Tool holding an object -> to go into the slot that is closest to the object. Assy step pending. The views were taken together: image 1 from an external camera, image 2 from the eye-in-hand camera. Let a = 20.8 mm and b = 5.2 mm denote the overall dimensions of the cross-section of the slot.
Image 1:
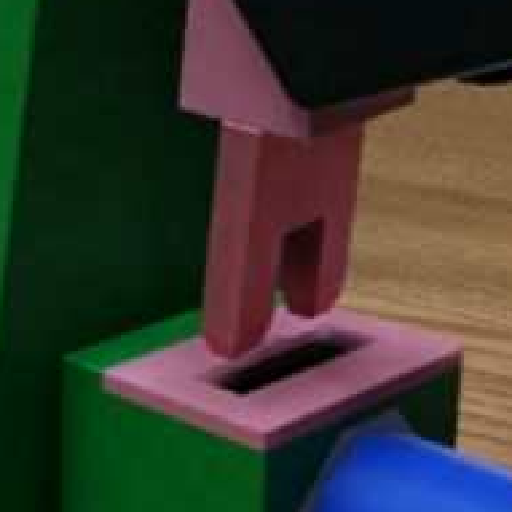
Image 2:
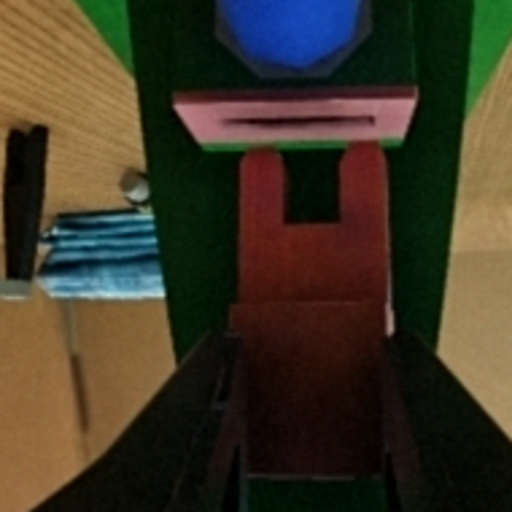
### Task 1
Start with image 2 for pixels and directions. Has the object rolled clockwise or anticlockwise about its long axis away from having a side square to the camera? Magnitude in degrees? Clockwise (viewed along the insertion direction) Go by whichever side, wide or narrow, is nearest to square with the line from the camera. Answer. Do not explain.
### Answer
Anticlockwise, 8°
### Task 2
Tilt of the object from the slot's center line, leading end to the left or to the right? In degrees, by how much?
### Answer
0°
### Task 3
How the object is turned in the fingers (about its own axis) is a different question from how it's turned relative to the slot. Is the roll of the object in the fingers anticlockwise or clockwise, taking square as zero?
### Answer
Anticlockwise
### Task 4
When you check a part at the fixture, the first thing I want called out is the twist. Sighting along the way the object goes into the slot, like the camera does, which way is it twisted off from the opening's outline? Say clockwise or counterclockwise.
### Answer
counterclockwise
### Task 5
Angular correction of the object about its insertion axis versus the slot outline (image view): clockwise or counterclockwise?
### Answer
clockwise
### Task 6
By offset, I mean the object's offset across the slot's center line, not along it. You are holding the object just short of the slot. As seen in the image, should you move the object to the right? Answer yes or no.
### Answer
No
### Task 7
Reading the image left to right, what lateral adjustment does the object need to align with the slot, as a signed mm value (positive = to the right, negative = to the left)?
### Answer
-2.2 mm
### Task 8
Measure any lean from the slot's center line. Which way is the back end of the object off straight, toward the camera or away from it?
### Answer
Toward the camera, by 5°.
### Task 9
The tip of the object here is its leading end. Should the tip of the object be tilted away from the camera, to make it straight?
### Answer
No
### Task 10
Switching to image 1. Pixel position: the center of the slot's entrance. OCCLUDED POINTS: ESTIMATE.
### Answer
x=287, y=357
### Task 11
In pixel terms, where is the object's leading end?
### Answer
x=272, y=331
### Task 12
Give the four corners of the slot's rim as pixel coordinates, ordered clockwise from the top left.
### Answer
x=196, y=376, x=329, y=325, x=373, y=339, x=242, y=392
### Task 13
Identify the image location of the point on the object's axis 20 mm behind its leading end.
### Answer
x=294, y=137
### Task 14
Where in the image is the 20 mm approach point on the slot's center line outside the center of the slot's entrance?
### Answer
x=296, y=163
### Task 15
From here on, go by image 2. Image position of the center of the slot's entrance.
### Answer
x=297, y=123
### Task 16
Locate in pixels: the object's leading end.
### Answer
x=313, y=145
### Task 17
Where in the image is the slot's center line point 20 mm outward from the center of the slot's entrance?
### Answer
x=299, y=264
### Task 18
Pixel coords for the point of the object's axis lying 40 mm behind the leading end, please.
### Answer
x=315, y=435
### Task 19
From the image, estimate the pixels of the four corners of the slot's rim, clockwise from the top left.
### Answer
x=221, y=119, x=372, y=116, x=370, y=126, x=226, y=130
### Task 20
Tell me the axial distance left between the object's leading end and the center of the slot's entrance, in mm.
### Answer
3.2 mm
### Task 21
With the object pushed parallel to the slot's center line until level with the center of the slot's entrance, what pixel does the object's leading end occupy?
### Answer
x=313, y=123
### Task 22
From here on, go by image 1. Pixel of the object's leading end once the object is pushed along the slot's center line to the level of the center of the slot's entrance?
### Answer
x=270, y=362
